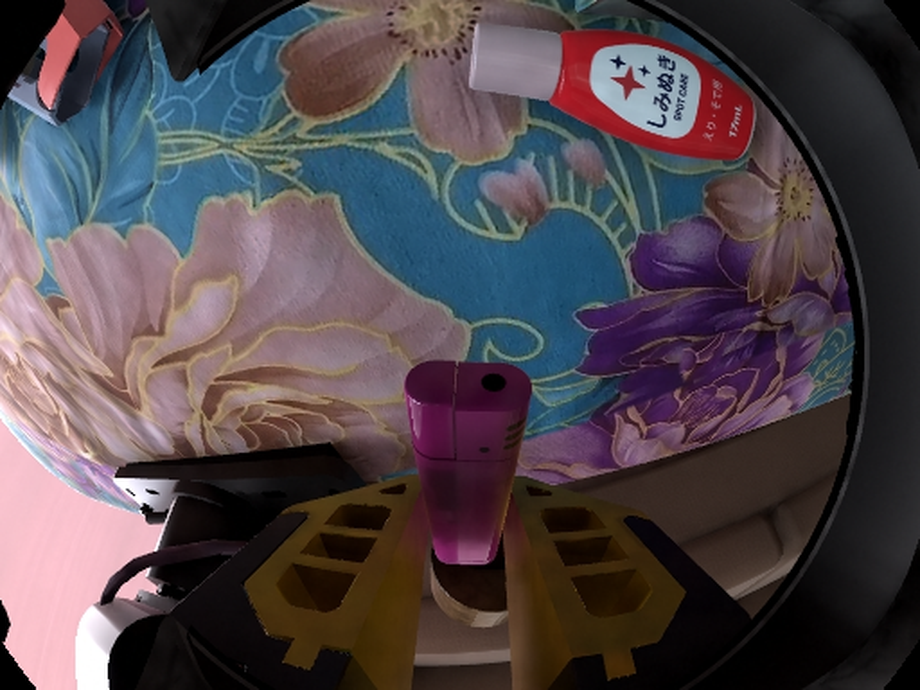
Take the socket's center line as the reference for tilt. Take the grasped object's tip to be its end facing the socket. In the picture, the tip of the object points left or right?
right
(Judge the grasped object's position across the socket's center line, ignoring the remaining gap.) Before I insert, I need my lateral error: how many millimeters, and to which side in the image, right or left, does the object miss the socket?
9 mm, left
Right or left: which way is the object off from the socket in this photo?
It's off to the left.
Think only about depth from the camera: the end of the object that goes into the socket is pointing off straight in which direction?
Away from the camera
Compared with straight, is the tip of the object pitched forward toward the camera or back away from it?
The tip is pitched back away from the camera.
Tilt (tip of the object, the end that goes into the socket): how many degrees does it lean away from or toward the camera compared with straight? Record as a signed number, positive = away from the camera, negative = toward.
3°
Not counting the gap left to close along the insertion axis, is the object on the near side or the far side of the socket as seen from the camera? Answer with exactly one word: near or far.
near
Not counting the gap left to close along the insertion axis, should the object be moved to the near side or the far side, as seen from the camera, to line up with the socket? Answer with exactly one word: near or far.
far
